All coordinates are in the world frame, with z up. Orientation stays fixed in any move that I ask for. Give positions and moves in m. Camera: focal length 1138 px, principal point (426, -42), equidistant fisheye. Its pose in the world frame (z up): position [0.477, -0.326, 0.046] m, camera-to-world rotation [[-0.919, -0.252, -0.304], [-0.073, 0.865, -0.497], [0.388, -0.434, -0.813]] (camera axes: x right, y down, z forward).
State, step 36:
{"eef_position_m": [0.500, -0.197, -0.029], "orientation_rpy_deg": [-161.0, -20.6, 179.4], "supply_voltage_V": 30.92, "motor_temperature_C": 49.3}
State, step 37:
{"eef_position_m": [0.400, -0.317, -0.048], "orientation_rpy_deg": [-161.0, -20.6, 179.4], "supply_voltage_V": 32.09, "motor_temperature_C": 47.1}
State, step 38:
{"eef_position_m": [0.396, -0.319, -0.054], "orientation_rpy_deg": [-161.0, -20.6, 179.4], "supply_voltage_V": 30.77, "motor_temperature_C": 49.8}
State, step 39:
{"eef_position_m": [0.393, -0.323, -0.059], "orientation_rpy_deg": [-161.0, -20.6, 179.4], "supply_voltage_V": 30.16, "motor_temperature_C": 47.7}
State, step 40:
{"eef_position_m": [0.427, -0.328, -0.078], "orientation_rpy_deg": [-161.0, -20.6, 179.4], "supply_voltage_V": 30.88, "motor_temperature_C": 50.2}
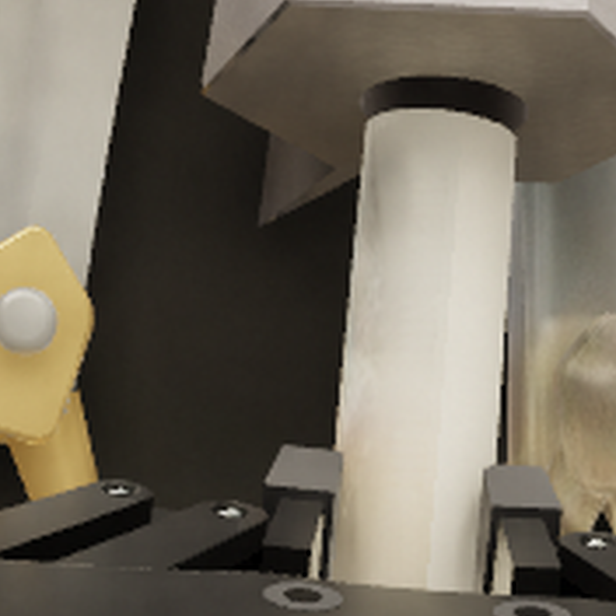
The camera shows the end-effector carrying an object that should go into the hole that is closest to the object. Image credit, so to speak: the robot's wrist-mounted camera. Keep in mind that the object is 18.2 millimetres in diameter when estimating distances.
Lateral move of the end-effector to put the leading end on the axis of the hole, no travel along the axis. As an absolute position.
[0.426, -0.328, -0.080]
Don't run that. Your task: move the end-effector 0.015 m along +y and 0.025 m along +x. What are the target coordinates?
[0.452, -0.313, -0.078]
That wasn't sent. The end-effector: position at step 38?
[0.396, -0.319, -0.054]
